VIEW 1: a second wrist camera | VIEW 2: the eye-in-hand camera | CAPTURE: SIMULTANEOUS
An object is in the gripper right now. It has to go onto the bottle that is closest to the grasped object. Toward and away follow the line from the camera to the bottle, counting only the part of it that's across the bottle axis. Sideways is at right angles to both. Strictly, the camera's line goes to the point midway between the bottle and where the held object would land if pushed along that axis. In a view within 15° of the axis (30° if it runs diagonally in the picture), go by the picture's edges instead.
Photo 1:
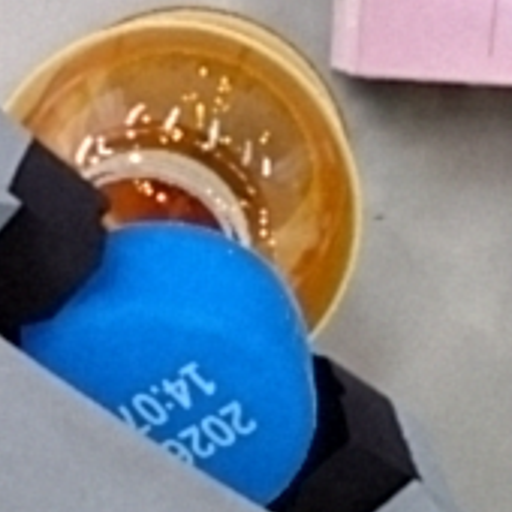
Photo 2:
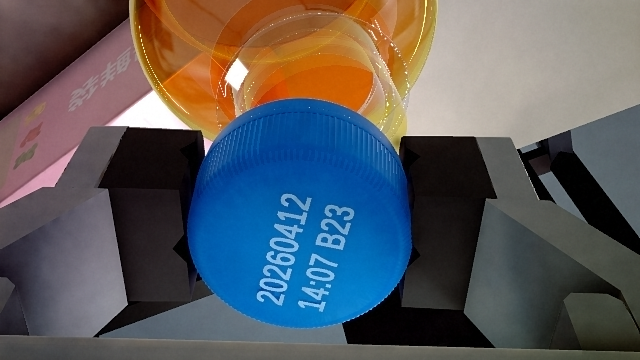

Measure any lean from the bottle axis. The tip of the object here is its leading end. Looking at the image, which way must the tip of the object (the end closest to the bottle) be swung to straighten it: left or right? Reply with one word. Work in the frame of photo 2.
left

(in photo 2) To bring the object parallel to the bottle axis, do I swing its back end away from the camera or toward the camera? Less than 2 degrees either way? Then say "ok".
Away

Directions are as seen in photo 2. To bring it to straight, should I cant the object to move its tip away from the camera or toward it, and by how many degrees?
Tip toward the camera, 11.7°

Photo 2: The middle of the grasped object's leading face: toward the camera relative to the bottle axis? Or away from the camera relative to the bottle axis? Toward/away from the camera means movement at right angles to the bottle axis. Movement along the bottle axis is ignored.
Toward

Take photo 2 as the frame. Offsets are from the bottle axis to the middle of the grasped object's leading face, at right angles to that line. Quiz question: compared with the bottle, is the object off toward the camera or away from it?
Toward it
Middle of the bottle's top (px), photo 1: (139, 269)
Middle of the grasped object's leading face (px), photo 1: (160, 346)
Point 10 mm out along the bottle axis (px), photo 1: (127, 293)
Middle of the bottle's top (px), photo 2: (318, 116)
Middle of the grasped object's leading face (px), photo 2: (303, 188)
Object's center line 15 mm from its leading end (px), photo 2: (298, 255)
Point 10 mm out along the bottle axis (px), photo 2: (331, 154)
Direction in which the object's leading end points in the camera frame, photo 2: [0.02, -0.52, 0.85]
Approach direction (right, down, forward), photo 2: [-0.19, -0.64, 0.75]
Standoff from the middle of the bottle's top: 17 mm
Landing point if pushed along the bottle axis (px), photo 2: (284, 118)
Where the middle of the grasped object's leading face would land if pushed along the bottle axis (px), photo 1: (174, 299)

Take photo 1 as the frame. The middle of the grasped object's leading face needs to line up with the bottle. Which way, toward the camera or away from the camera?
Toward

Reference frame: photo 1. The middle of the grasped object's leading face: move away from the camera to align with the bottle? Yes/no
No
